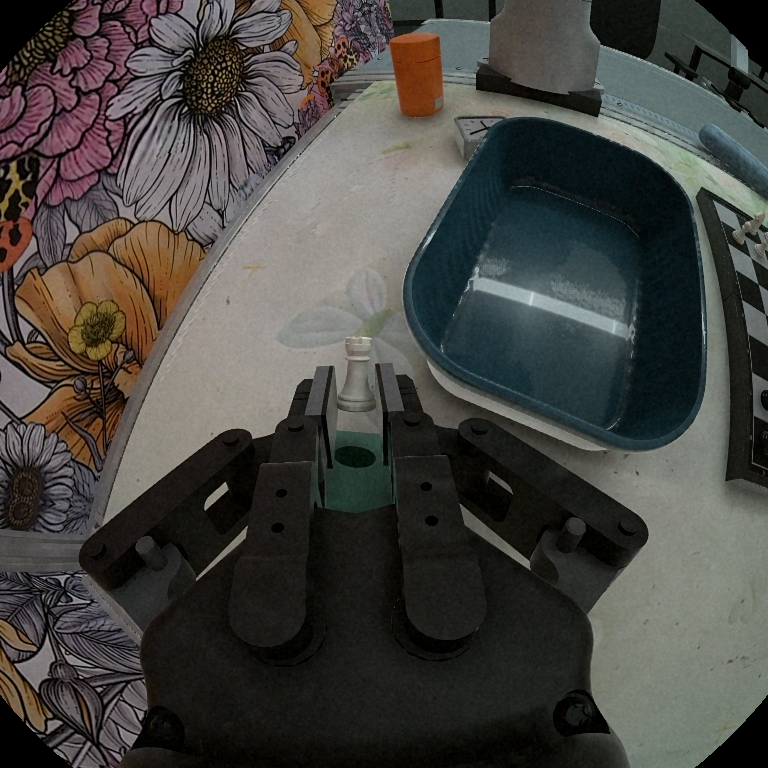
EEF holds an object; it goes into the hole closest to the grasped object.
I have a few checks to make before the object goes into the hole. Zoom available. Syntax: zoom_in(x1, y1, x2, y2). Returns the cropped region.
zoom_in(240, 320, 450, 530)
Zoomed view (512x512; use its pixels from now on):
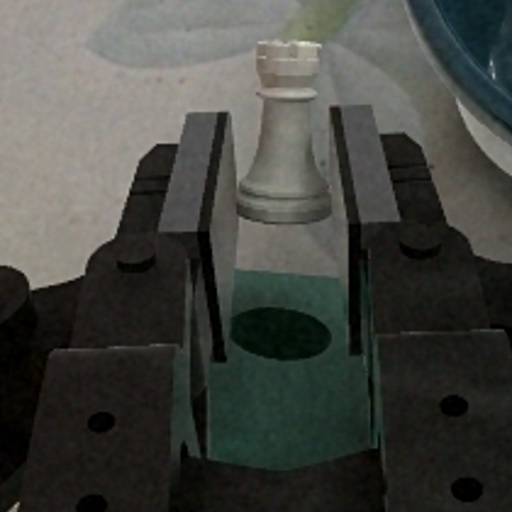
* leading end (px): (283, 212)
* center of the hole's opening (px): (279, 332)
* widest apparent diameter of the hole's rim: 105 px
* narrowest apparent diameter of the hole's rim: 52 px
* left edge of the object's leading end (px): (232, 210)
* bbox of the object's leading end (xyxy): [232, 199, 333, 227]
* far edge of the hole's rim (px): (282, 308)
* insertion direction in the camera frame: [-0.13, 0.95, 0.29]
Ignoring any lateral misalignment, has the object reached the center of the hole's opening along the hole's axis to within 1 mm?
no
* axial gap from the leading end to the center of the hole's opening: 2.22 cm
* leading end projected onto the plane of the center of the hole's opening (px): (270, 324)
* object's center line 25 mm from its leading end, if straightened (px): (300, 69)
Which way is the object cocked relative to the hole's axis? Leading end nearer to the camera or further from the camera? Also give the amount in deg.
nearer, 5 degrees
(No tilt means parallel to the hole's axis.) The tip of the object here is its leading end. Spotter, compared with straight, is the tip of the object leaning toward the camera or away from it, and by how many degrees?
Toward the camera, 5°
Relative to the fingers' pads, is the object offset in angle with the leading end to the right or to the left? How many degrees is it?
left, 4 degrees
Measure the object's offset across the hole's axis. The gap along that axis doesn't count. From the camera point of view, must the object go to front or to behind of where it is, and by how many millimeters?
To front, 2.4 mm
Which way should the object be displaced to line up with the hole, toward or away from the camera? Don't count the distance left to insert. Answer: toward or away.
toward
